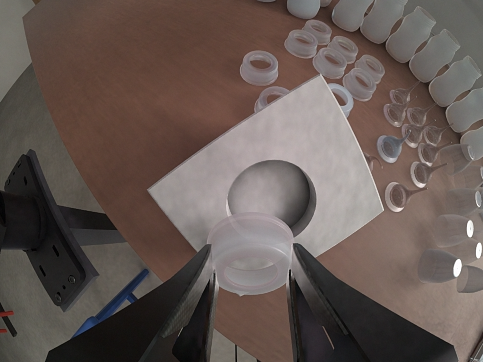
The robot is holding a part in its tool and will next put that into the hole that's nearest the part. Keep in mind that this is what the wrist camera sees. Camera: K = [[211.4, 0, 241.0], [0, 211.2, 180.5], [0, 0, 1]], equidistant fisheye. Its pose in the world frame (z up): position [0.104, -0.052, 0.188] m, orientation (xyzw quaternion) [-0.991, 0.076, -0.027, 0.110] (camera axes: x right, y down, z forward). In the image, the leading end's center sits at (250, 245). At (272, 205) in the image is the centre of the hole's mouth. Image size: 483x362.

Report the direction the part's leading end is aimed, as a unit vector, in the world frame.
[0.15, 0.64, -0.75]
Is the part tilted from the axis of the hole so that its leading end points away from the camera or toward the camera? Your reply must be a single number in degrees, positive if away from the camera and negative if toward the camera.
-12
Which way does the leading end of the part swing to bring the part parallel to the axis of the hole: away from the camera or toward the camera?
Away
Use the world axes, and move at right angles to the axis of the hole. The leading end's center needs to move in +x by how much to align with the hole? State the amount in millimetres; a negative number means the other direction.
13
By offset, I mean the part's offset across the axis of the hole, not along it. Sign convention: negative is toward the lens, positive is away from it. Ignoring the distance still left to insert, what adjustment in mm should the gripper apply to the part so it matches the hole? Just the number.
-17
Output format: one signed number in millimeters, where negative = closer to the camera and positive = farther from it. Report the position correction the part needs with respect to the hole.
-17
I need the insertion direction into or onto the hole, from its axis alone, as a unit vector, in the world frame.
[0.10, 0.46, -0.88]
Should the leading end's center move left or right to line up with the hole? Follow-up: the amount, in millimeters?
Right, 15 mm
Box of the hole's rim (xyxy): [226, 159, 316, 244]
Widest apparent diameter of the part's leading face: 86 px
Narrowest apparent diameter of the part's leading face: 60 px
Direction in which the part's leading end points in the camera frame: [0.01, -0.48, 0.88]
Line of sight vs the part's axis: 46°
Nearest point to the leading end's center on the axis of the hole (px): (274, 210)
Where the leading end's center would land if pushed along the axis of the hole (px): (250, 240)
